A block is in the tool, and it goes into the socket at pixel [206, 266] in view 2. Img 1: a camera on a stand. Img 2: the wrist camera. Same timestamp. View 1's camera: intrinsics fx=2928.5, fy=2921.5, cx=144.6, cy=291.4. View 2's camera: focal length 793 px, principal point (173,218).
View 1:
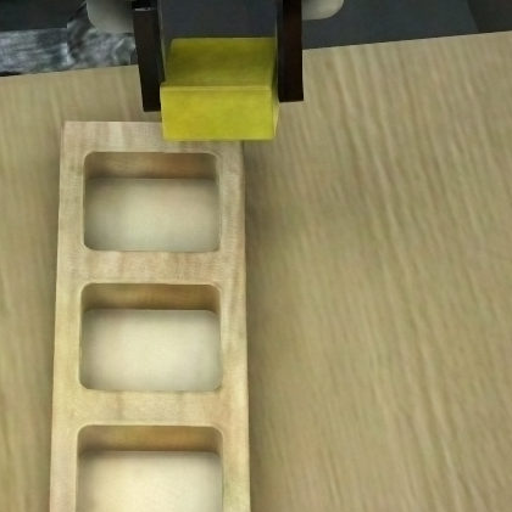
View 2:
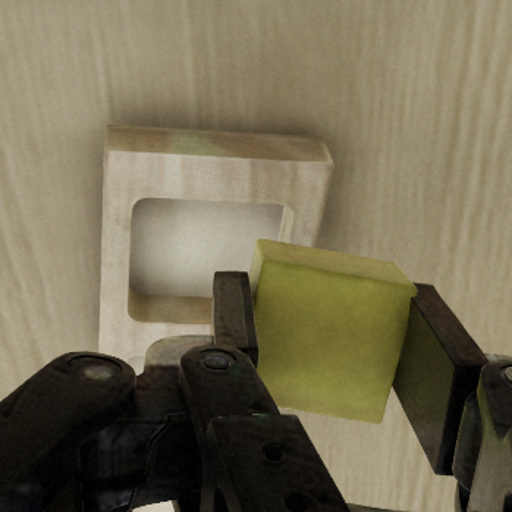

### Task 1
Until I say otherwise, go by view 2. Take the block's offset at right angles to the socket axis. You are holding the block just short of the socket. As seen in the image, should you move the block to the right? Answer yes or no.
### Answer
No
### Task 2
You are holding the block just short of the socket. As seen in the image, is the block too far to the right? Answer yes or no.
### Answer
Yes
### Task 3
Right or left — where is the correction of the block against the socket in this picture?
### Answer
Left
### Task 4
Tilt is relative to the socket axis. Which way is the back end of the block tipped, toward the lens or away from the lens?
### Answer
Toward the lens
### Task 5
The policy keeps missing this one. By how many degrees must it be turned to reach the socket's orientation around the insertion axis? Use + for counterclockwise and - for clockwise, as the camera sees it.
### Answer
6°
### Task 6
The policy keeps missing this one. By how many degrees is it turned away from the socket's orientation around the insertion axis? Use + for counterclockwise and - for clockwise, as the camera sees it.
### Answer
-6°
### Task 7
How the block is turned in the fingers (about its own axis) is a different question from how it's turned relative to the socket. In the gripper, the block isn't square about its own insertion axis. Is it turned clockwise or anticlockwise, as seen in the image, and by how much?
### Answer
clockwise, 7°
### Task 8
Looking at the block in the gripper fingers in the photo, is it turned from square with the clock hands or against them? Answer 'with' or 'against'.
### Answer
with
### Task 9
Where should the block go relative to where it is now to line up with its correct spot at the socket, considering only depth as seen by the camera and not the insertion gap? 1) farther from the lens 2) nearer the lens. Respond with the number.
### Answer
1
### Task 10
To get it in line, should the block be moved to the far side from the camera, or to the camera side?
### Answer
To the far side from the camera, 1.8 mm.
